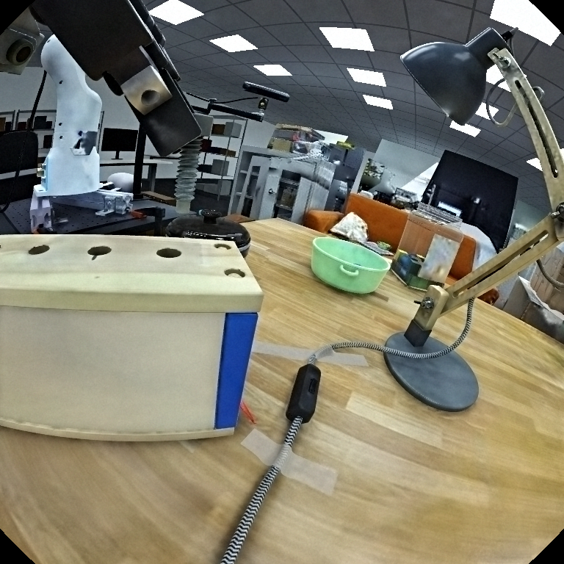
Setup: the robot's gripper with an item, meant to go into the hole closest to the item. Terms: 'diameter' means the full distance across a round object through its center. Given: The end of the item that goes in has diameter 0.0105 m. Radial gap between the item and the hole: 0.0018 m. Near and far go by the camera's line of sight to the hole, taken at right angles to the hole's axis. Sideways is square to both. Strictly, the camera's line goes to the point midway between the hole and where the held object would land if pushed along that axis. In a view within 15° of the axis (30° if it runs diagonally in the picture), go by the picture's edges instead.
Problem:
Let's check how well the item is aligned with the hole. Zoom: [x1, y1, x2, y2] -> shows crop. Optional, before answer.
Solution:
[90, 110, 270, 290]
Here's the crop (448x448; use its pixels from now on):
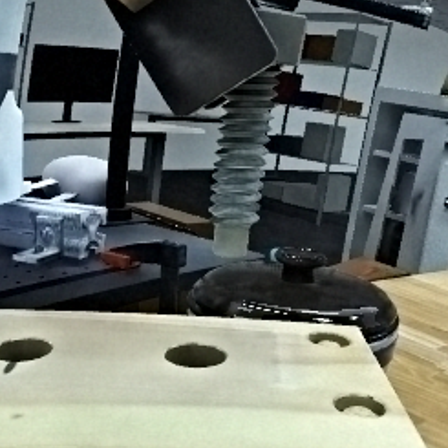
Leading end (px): x=229, y=253
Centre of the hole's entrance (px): x=195, y=354
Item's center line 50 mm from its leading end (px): x=263, y=20
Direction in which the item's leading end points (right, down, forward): [-0.22, 0.85, 0.47]
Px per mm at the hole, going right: 4.4
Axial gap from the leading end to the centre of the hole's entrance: 22.2 mm
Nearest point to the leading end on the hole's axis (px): x=202, y=256
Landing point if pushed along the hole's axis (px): x=220, y=349

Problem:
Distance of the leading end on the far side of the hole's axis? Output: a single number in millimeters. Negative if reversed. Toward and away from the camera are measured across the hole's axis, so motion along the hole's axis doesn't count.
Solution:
3.8

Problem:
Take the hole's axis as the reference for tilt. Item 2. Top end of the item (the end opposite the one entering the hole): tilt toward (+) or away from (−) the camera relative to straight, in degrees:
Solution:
3°

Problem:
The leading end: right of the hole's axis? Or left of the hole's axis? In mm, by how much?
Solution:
Right, 5.8 mm

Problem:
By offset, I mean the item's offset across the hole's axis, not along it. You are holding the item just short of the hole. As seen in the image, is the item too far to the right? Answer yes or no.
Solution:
Yes
